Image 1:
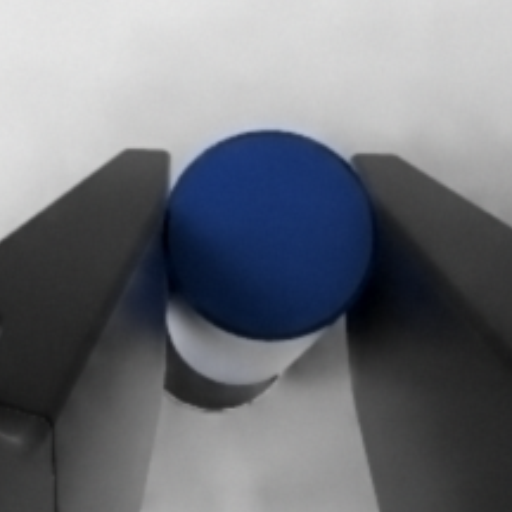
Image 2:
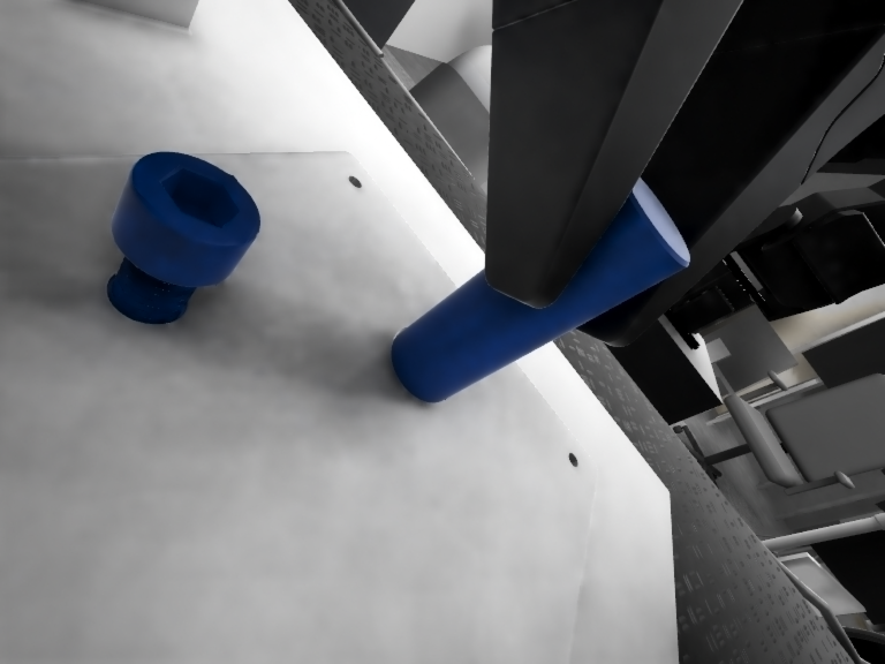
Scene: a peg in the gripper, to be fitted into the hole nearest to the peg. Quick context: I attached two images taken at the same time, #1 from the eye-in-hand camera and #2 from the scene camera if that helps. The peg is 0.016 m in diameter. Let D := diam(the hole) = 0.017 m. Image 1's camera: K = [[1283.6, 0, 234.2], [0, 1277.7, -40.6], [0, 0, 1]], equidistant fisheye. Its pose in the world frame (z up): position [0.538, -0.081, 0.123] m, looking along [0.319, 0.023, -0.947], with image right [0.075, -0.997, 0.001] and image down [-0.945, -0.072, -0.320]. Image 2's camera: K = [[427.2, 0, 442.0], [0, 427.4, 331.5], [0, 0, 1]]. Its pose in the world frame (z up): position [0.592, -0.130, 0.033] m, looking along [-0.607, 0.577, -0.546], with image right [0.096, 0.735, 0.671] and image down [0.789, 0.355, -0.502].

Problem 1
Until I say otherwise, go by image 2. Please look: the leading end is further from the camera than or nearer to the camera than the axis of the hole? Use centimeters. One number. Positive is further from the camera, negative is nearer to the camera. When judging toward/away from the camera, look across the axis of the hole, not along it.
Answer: -0.36
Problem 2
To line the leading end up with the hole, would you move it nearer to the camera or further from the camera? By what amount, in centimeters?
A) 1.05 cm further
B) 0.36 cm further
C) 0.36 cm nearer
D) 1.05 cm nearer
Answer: B
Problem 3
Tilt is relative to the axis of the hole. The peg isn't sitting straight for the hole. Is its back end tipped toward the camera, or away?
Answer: Toward
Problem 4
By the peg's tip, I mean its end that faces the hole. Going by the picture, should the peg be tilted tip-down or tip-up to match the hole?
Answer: tip-down
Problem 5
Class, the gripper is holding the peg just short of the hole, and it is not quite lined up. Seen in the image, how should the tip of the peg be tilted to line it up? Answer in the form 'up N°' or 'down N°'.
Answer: down 2°
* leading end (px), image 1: (239, 313)
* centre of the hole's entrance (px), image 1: (215, 335)
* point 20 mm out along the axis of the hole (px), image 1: (212, 328)
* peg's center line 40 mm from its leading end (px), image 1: (262, 253)
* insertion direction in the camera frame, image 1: [0.00, 0.32, 0.95]
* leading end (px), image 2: (422, 365)
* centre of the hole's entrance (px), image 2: (425, 362)
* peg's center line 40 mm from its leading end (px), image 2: (595, 252)
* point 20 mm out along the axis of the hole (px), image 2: (496, 312)
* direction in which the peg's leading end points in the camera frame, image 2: [-0.65, 0.45, 0.61]
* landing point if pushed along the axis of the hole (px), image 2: (417, 369)
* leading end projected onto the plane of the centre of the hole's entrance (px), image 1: (239, 314)
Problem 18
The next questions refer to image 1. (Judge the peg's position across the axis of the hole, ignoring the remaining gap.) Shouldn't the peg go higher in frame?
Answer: No
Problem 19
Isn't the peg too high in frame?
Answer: Yes
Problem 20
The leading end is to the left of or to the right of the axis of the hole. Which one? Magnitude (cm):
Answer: right, 0.27 cm
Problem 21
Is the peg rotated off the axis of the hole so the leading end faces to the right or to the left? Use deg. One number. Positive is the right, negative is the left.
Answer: -2
